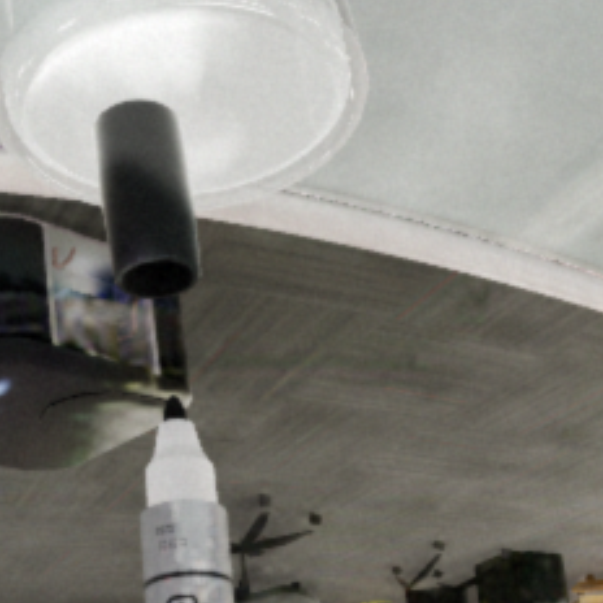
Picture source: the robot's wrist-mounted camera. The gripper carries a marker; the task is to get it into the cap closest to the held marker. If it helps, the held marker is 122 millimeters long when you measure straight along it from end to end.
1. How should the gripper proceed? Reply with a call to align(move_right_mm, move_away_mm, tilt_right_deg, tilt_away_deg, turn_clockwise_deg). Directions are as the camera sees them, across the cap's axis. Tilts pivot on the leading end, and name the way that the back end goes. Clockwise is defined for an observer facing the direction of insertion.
align(-0.2, -9.8, 1, 4, 0)

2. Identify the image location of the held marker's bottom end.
(173, 396)

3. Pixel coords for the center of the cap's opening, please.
(157, 279)

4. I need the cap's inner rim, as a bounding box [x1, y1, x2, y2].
[121, 260, 193, 296]

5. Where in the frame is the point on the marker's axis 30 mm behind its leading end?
(185, 545)

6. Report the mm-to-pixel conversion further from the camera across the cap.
2.7

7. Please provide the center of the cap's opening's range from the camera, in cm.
19.5 cm

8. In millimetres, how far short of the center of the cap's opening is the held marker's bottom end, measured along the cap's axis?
20.1 mm

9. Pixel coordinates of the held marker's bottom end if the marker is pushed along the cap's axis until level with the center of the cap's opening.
(162, 303)

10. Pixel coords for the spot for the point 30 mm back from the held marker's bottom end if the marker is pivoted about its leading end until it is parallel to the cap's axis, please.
(188, 548)
